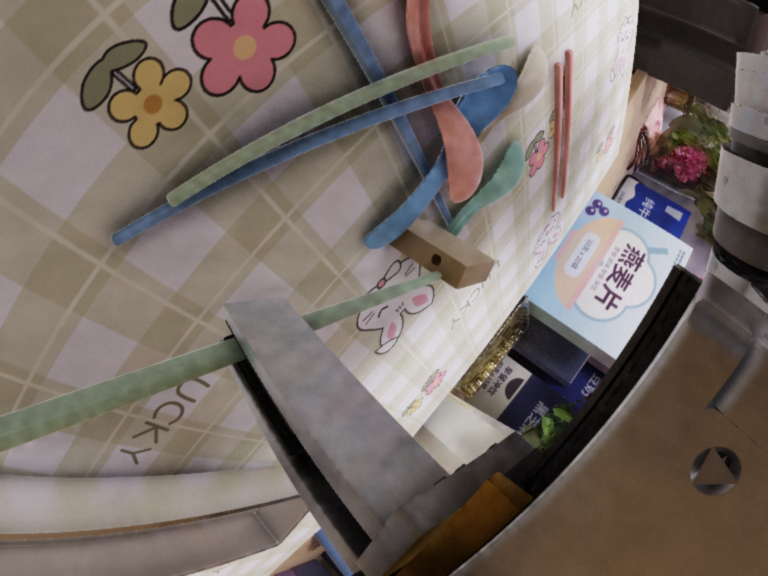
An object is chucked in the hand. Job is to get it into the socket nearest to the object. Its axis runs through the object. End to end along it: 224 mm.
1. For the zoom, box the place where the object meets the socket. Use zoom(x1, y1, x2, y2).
zoom(380, 230, 480, 330)
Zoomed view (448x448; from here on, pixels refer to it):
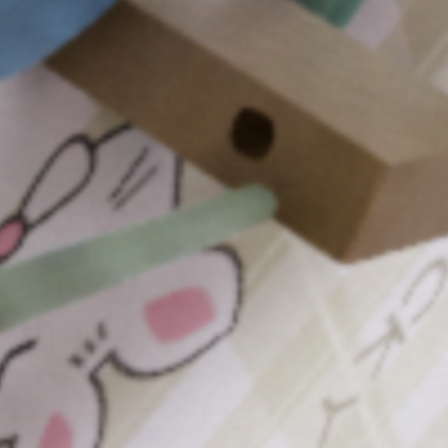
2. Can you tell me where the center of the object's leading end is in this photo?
[262, 202]
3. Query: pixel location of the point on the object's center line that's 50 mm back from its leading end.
[36, 286]
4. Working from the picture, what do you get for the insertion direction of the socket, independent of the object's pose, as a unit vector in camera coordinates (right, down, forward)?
[0.65, -0.14, 0.75]
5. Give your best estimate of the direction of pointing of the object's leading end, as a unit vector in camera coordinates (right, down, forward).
[0.59, -0.20, 0.78]
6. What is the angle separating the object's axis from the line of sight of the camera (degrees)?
30°
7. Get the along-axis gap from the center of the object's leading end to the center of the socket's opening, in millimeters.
2.3 mm
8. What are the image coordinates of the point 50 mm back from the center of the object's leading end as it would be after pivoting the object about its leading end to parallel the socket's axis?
[8, 257]
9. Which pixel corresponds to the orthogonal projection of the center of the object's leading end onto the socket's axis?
[242, 135]
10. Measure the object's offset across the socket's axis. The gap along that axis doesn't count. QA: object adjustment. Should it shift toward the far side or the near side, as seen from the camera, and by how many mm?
Far side, 1.1 mm
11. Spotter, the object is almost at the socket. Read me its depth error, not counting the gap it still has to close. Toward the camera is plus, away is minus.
+1.1 mm
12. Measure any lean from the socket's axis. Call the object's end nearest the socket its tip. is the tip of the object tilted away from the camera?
yes
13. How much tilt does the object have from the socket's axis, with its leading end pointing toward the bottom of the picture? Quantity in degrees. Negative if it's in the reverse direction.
-4
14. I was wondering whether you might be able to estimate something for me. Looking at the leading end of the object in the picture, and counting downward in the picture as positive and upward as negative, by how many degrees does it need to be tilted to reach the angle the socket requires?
+4°
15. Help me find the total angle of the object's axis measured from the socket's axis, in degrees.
5°
